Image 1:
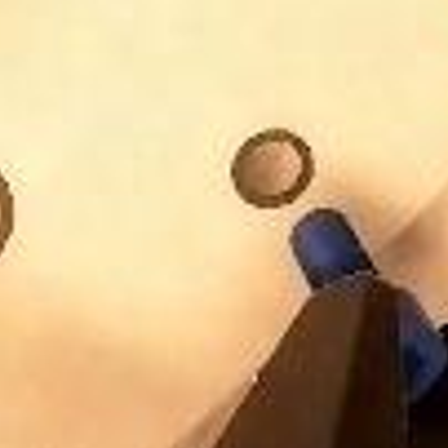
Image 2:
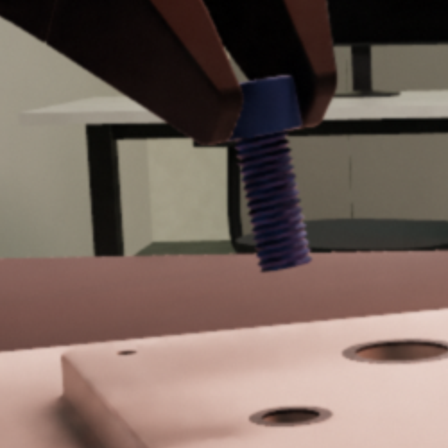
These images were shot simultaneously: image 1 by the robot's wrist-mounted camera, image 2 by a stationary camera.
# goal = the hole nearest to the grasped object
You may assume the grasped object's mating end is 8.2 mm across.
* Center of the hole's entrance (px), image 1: (273, 169)
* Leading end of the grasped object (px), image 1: (318, 233)
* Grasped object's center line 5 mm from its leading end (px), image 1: (330, 255)
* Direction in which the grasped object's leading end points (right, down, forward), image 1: [-0.32, -0.48, 0.82]
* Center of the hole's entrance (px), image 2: (290, 415)
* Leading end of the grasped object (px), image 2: (285, 266)
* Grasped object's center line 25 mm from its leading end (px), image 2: (252, 101)
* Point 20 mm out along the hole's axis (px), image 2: (285, 287)
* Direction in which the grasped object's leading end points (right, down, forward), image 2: [0.18, 0.97, 0.15]
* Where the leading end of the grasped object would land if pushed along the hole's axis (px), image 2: (292, 416)
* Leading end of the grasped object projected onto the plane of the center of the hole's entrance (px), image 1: (273, 167)
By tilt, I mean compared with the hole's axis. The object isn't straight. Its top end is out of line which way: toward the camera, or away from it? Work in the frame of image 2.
away
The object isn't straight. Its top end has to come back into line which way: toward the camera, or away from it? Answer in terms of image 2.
toward
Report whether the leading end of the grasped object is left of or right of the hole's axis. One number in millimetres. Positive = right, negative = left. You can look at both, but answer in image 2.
+0.3
